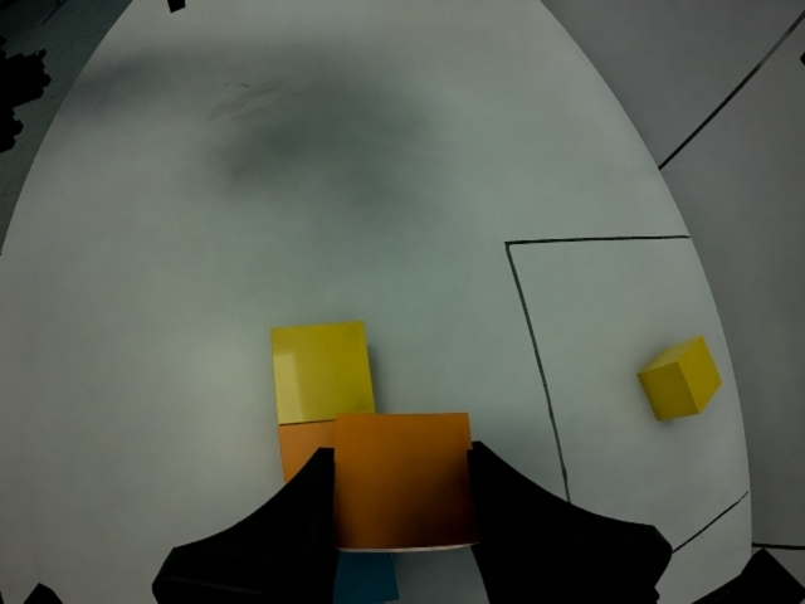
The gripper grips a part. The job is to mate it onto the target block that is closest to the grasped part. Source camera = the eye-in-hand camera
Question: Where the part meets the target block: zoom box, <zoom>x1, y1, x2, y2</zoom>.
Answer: <zoom>220, 234, 590, 604</zoom>
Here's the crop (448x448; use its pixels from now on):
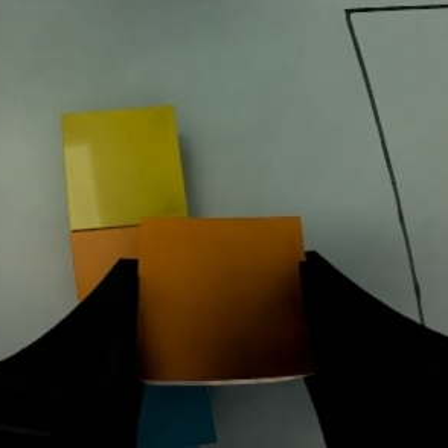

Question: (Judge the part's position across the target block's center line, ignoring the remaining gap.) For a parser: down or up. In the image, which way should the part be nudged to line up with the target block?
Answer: up

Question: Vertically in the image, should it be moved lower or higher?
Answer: Higher

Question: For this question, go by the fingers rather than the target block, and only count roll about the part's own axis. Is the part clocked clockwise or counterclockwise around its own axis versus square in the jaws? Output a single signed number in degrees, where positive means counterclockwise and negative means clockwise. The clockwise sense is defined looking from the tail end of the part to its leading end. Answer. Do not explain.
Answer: 0

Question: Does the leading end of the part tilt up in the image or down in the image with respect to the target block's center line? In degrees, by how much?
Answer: down, 19°

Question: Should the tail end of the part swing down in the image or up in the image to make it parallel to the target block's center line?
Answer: down

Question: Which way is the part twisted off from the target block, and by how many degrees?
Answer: Clockwise, 9°

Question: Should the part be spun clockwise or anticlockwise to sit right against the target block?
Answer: anticlockwise

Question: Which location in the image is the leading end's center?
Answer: (214, 322)

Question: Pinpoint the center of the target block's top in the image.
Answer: (137, 286)

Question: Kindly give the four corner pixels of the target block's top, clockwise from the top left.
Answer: (68, 231), (189, 218), (208, 336), (85, 351)

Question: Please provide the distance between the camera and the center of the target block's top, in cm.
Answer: 15.3 cm

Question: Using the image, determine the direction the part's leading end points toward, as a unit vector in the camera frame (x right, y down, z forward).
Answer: [-0.07, 0.64, 0.77]

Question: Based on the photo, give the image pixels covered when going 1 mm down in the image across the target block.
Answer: 3.0

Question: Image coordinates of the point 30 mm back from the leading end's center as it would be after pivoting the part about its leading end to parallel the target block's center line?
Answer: (236, 341)

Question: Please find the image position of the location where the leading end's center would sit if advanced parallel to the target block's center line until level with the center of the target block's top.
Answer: (209, 318)
